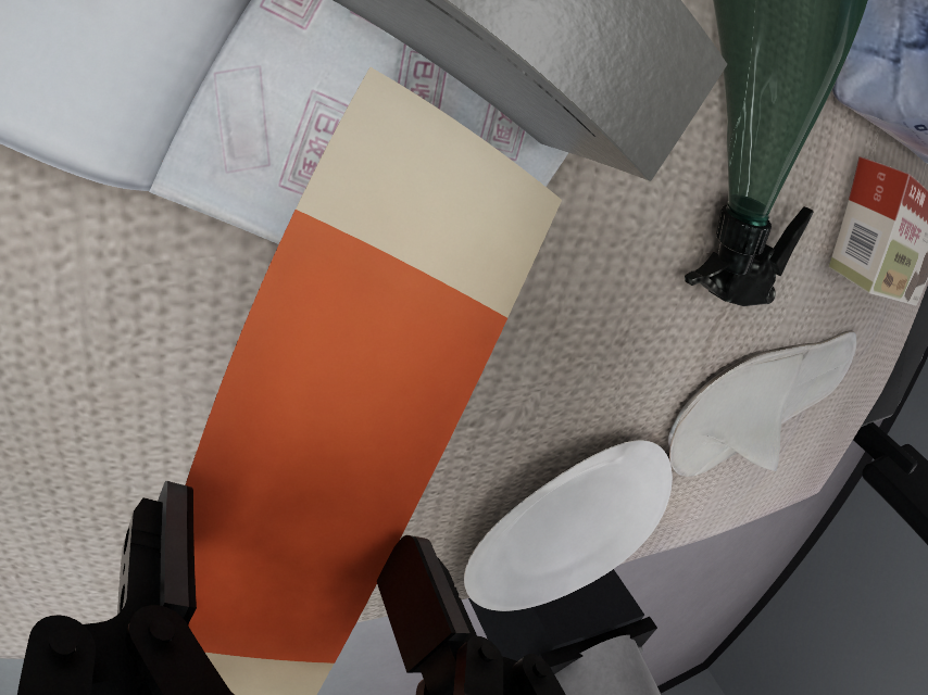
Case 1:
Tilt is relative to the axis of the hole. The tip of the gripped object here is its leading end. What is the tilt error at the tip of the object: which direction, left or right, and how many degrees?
Left, 7°

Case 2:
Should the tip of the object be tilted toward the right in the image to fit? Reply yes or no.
yes

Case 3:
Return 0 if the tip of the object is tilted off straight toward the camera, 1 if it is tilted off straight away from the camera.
1

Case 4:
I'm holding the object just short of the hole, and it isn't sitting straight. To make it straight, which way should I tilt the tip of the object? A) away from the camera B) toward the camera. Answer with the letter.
B

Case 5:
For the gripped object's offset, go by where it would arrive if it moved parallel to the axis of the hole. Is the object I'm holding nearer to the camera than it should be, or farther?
It's nearer than it should be.

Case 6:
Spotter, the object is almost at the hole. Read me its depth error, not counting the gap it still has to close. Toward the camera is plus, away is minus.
+6.9 mm

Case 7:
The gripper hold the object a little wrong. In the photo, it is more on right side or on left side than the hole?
Right side

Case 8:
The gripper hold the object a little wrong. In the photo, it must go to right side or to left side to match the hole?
Left side

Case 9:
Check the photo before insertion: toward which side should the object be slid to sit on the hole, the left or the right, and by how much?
The left, 1.5 mm
